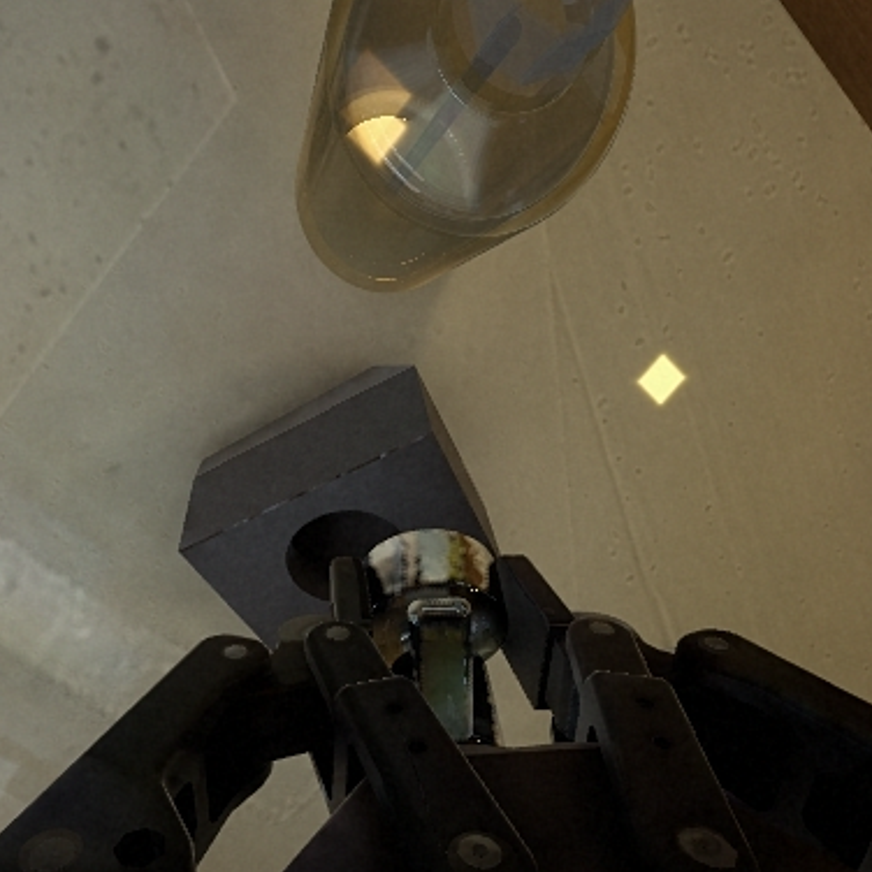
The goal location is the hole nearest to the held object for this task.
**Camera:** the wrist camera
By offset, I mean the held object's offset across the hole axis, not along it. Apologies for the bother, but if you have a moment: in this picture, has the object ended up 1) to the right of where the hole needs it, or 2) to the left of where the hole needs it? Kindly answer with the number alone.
1

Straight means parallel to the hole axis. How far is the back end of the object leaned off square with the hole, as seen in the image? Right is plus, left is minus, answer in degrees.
-3°

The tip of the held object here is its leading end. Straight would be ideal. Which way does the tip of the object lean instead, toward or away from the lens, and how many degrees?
Toward the lens, 4°

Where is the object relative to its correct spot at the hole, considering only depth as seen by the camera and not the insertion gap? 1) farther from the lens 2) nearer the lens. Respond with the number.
2

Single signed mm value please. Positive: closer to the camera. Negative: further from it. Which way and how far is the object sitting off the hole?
12
